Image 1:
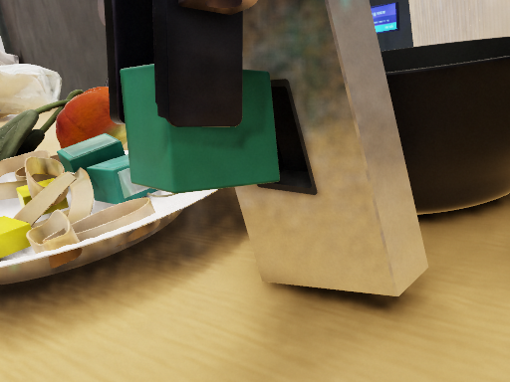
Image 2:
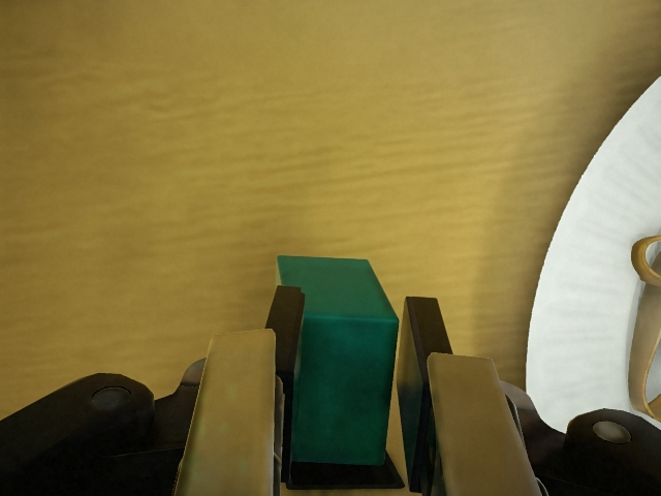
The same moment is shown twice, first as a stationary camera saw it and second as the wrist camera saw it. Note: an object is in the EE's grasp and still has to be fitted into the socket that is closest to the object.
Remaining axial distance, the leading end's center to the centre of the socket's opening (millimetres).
11 mm

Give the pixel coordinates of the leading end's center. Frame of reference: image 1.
[250, 125]

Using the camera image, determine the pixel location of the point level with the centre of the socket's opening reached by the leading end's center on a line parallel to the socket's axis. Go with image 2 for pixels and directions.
[324, 464]

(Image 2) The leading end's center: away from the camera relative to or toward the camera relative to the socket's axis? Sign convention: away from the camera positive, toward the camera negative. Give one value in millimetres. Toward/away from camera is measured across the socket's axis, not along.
-6

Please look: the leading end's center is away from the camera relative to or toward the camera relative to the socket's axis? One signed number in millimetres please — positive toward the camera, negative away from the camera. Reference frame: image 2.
+6

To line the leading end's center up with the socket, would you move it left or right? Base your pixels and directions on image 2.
right

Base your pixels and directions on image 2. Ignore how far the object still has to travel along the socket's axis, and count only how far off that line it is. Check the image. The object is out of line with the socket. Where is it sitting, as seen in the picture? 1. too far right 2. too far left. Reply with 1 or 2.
2

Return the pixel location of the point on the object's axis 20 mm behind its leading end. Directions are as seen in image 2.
[325, 344]

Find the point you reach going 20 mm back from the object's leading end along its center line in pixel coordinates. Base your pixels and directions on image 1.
[194, 124]

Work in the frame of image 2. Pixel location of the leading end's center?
[323, 420]

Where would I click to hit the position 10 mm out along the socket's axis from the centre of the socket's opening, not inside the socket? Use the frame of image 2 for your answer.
[332, 413]

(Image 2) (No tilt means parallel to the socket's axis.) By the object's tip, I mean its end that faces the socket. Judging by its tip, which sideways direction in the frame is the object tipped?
Left

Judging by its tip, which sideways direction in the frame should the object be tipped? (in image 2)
Right

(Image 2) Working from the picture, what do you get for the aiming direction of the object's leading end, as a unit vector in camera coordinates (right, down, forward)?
[-0.03, 0.93, 0.36]

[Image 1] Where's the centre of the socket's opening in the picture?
[271, 137]

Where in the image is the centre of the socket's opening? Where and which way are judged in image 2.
[333, 453]

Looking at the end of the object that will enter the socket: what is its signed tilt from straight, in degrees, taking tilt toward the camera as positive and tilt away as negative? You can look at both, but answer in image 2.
-14°

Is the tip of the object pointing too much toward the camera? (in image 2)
No

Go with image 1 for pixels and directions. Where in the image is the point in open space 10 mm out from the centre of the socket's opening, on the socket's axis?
[249, 144]

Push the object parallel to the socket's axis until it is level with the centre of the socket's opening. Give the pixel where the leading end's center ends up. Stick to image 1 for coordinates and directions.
[273, 118]
